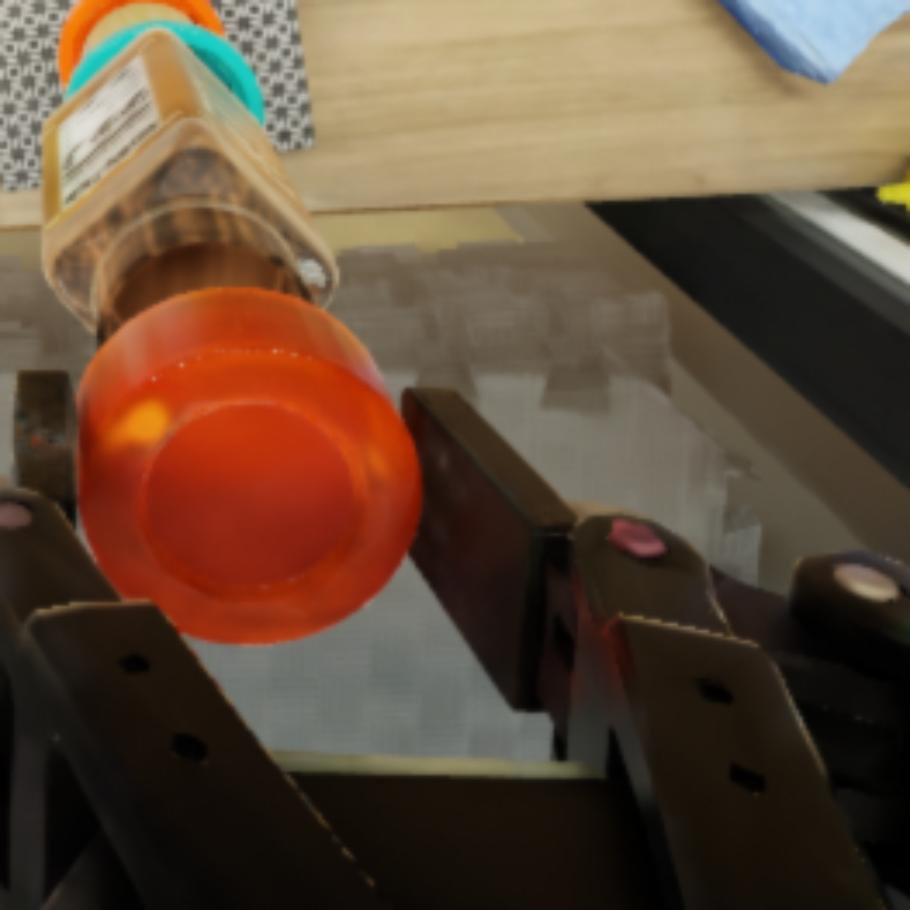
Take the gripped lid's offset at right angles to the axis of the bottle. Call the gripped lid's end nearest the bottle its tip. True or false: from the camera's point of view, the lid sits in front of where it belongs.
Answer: True
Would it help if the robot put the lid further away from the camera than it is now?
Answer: Yes
